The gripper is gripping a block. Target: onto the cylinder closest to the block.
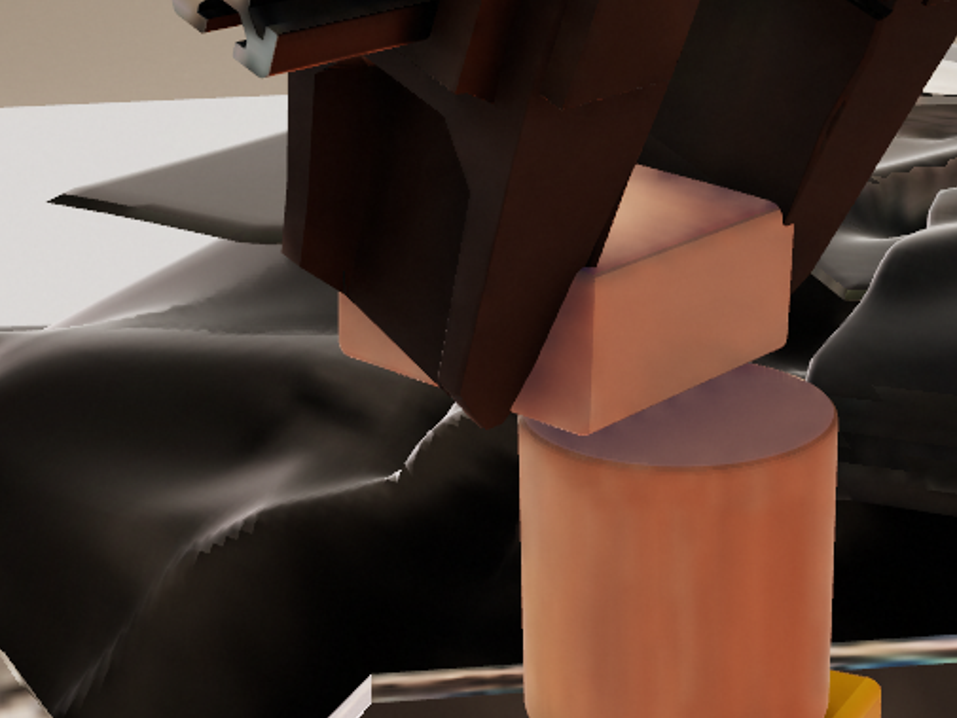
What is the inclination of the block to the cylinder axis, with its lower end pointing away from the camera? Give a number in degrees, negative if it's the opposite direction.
1.4

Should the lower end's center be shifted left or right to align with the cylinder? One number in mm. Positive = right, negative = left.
10

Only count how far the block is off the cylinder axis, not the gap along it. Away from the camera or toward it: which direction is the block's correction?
Toward the camera.

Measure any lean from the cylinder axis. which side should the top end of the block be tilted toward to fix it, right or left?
left

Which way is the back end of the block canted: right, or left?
It's canted right.

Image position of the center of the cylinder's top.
(678, 407)

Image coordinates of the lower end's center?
(565, 352)

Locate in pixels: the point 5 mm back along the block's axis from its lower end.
(566, 300)

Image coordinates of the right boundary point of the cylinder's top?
(839, 406)

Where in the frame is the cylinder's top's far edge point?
(674, 353)

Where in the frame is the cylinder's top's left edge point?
(516, 407)

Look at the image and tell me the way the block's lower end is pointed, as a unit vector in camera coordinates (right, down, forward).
[-0.05, 0.91, 0.40]

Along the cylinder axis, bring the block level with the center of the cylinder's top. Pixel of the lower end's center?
(565, 390)

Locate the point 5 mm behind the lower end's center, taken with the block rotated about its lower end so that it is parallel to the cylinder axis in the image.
(564, 300)

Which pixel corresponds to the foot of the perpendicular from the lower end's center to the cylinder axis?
(678, 368)
